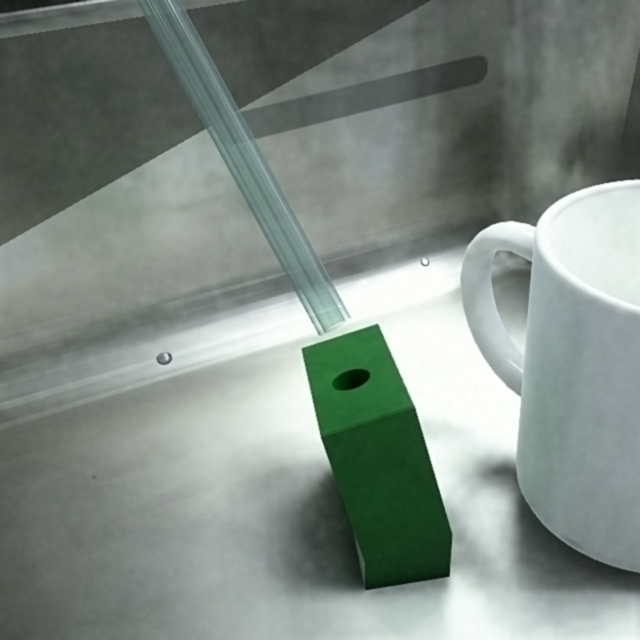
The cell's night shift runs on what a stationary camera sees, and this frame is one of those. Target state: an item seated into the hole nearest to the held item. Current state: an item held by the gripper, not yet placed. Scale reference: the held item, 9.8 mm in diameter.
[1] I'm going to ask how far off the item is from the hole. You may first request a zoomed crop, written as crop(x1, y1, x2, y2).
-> crop(210, 160, 470, 420)
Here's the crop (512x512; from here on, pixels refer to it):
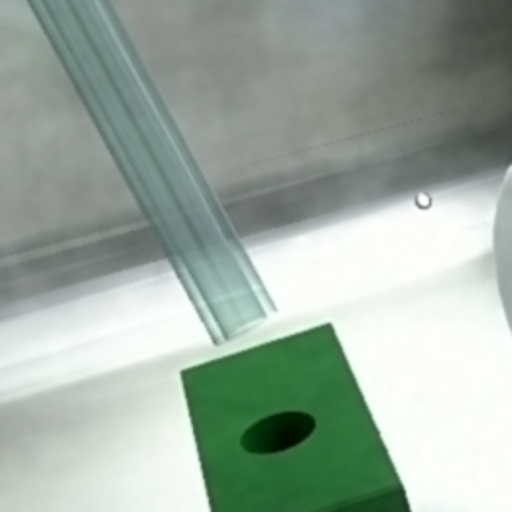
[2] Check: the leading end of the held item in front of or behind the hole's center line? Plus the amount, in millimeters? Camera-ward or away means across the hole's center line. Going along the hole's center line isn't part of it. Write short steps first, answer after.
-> Leading end at (246, 328), hole at (277, 432)
Gap along the axis ≈ 18.8 mm
Pushed straight in, it lands at (283, 443)
Its miss has a component of 12.3 px toward the viewer
Scale that way ≈ 3.33 px/mm
Offset = 12.3 / 3.33 = 3.7 mm
Answer: 3.7 mm in front
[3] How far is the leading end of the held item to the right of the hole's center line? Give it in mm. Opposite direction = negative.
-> 0.3
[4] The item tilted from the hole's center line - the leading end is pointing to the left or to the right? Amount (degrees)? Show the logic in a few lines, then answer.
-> Leading end at (246, 328)
30 mm back along its center line: (141, 135)
If it were straight, that would be at (182, 129)
The difference has a component of 41.0 px to the left
At about 7.53 px/mm, that's 41.0 / 7.53 = 5.4 mm
Its rear end leans asin(5.4 / 30) = 10° that way, so its leading end points to the right
Answer: 10° right
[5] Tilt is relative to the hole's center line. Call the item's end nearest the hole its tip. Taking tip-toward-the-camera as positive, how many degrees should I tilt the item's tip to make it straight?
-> -16 degrees
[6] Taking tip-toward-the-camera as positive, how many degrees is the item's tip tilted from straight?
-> 16 degrees
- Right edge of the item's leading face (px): (278, 311)
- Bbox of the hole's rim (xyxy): [240, 411, 315, 454]
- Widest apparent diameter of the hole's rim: 78 px
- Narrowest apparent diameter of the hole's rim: 37 px
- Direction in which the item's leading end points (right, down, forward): [0.47, 0.87, 0.12]
